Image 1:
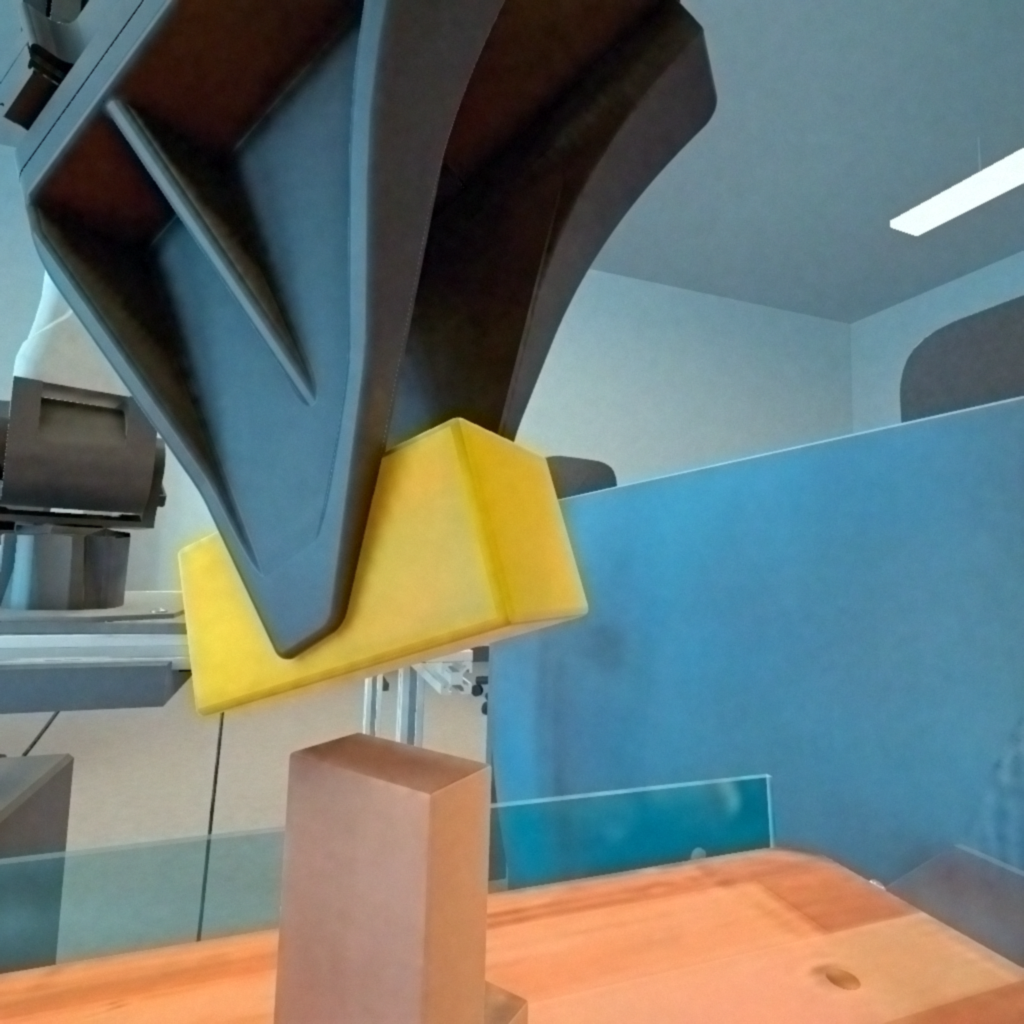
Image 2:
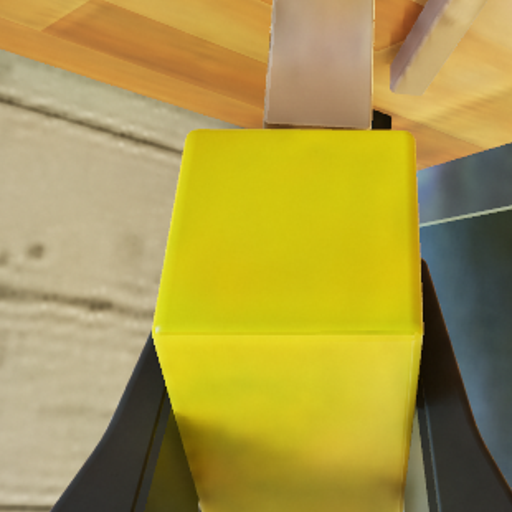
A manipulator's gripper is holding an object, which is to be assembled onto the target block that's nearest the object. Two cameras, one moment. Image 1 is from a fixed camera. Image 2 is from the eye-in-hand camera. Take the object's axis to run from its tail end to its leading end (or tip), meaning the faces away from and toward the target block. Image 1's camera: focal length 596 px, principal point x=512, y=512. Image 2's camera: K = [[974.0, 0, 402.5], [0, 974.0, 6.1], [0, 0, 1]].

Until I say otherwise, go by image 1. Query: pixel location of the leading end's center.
x=394, y=665
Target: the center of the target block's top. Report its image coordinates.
x=391, y=757
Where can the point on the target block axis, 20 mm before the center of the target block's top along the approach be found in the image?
x=396, y=630
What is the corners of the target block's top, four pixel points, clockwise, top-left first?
x=289, y=752, x=359, y=730, x=495, y=762, x=434, y=793
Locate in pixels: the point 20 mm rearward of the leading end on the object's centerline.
x=371, y=547
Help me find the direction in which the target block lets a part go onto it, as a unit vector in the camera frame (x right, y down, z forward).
[-0.03, 1.00, -0.09]
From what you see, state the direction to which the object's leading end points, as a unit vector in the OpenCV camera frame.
[0.25, 0.94, -0.24]
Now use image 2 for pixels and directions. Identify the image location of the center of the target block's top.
x=314, y=161
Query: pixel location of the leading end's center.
x=307, y=255
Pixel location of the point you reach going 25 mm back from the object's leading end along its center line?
x=298, y=425
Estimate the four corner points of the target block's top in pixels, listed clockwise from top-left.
x=262, y=124, x=373, y=129, x=357, y=192, x=264, y=188
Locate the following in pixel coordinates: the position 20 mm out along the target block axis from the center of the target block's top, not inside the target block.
x=307, y=294
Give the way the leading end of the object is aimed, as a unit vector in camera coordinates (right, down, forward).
[-0.02, -0.69, 0.72]
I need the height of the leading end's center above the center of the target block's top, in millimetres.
14.3 mm
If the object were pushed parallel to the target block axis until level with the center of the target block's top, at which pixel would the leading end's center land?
x=312, y=161
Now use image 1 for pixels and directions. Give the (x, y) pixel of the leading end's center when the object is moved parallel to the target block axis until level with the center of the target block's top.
x=390, y=757
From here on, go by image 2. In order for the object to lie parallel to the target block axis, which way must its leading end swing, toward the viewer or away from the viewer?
Toward
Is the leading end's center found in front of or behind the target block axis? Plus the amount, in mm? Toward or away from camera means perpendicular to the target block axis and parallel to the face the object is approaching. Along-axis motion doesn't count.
Behind, 0.1 mm
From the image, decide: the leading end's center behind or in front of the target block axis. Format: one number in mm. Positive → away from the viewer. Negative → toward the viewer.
0.1
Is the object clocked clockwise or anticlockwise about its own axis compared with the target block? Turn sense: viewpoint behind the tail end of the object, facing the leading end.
Anticlockwise
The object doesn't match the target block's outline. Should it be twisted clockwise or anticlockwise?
clockwise
